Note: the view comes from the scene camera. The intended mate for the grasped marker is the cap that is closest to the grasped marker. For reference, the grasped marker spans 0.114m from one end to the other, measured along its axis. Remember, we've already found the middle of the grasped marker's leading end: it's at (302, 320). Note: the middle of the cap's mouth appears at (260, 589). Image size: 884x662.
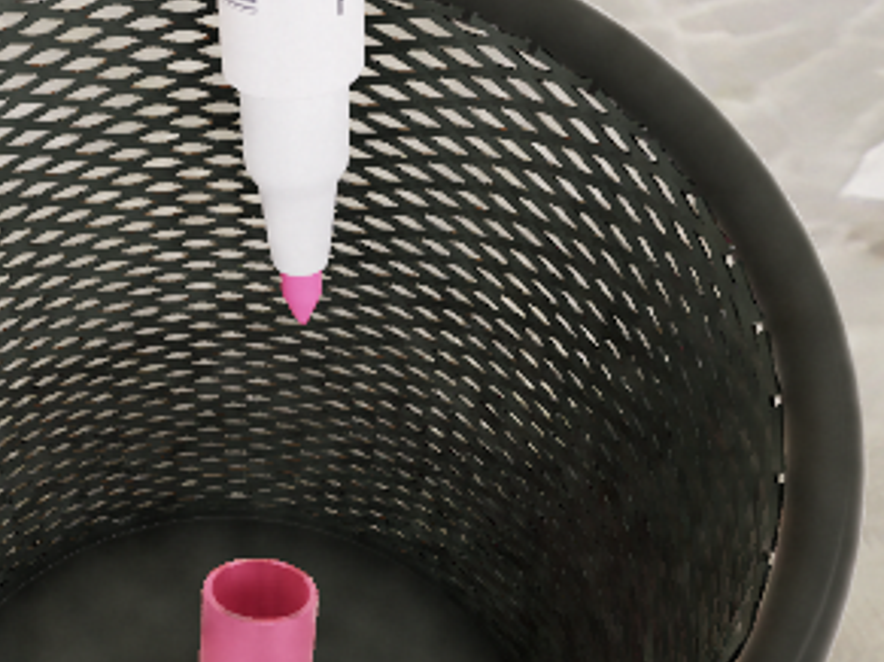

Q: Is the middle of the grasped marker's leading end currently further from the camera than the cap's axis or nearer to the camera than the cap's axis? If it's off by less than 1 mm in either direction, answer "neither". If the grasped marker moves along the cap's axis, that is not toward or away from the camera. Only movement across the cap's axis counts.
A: further
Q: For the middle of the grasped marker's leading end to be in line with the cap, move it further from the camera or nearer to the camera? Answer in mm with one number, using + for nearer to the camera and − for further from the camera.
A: 1.4
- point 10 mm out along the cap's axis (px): (266, 499)
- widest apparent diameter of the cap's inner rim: 99 px
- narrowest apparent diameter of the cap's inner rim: 57 px
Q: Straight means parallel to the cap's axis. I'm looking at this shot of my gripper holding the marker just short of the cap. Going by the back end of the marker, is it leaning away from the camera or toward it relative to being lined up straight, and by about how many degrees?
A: Toward the camera, 11°
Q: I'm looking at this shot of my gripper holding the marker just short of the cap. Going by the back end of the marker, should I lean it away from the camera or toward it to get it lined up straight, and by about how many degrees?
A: Away from the camera, 11°
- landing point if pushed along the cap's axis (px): (282, 582)
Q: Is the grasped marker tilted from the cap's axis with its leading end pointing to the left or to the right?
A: right
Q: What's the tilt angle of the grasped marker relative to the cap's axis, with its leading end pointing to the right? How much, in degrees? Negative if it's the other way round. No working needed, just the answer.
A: 5
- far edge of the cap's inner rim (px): (262, 561)
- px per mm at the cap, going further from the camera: 6.2
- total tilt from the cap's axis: 12°
